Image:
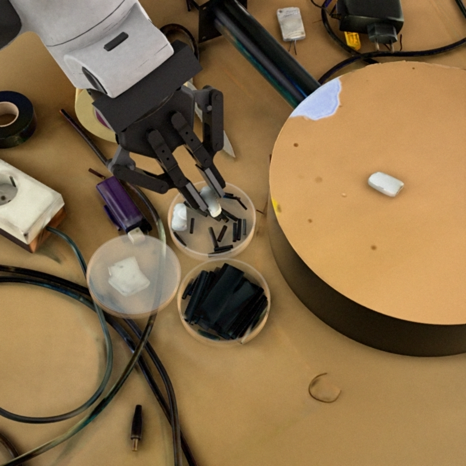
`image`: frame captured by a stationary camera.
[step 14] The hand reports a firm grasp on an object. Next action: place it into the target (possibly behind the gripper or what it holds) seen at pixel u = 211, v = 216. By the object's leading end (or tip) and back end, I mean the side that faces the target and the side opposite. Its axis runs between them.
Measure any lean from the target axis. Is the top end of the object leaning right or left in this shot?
Left.
